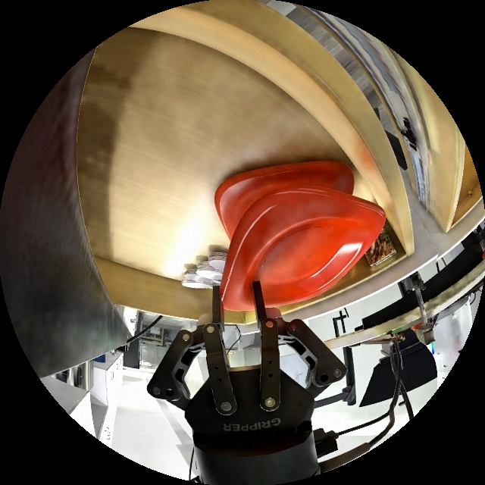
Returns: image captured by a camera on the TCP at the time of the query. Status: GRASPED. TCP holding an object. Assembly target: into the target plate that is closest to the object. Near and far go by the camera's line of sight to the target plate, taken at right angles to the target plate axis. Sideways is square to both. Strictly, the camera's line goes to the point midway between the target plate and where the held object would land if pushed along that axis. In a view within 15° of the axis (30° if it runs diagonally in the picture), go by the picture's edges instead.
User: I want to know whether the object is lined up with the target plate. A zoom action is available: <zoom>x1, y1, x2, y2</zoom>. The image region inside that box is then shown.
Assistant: <zoom>120, 80, 390, 350</zoom>
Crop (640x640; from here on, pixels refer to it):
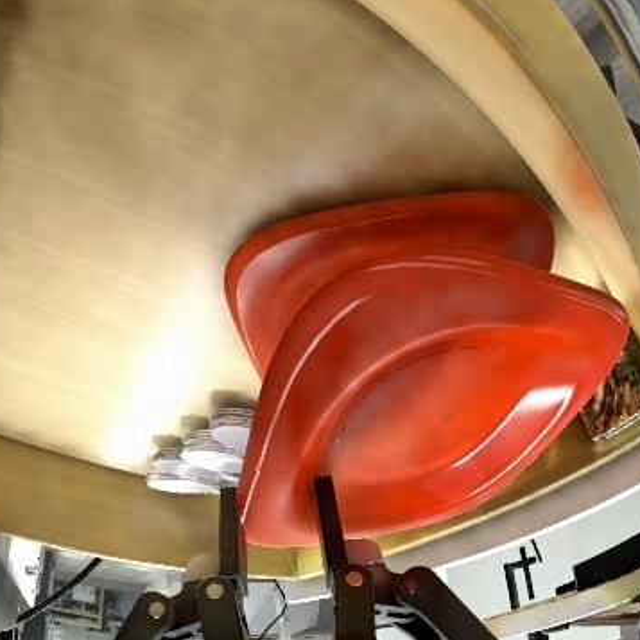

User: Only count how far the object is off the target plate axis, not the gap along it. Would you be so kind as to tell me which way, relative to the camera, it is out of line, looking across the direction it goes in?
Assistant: Toward the camera

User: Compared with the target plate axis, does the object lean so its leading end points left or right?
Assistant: Left

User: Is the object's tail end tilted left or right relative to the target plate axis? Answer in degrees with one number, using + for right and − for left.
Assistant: 11

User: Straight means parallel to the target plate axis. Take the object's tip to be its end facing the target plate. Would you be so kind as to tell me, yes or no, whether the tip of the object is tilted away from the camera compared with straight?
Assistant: Yes

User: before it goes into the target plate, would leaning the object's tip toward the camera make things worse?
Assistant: no
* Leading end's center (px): (431, 421)
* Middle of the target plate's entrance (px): (402, 342)
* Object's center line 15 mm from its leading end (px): (447, 452)
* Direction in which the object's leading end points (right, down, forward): [-0.22, -0.72, 0.66]
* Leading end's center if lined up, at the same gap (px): (429, 441)
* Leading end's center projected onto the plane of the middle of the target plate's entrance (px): (400, 318)
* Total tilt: 12°
